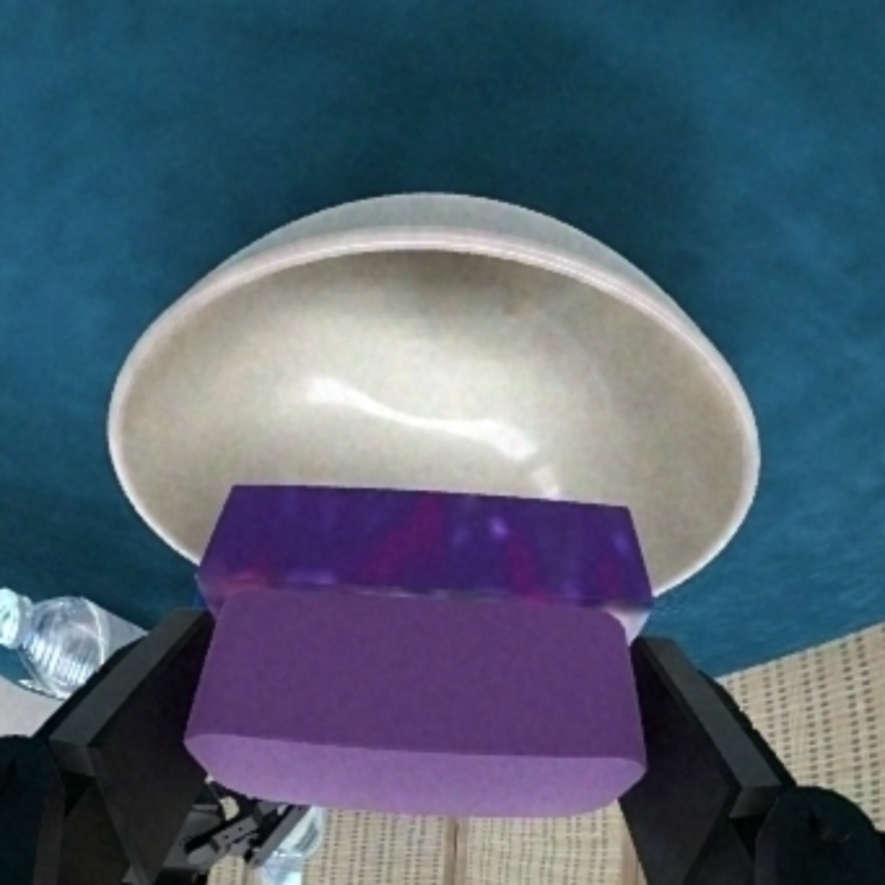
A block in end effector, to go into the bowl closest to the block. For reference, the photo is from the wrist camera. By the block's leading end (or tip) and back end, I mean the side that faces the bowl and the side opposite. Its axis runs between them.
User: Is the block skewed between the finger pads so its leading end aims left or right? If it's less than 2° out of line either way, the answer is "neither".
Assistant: neither
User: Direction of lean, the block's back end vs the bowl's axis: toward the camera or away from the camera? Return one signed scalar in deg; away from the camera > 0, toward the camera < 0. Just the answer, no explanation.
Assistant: -15
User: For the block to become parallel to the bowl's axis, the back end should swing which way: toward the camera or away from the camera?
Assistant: Away
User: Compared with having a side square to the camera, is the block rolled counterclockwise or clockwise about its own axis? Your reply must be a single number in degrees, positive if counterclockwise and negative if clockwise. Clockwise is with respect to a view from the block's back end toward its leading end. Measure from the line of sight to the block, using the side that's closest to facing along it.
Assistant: 0
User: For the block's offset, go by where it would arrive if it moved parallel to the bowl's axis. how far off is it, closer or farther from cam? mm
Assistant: closer, 5 mm
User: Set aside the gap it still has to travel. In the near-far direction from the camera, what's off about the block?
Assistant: It's too near the camera.
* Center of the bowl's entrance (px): (427, 527)
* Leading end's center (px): (427, 560)
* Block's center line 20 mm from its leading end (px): (421, 663)
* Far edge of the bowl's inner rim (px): (420, 630)
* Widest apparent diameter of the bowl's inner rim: 626 px
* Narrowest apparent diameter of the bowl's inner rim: 374 px
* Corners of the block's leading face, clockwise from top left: (230, 484), (631, 507), (581, 623), (266, 605)
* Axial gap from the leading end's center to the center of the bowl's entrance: 9 mm
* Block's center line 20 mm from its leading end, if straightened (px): (418, 676)
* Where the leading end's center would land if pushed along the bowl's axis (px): (430, 513)
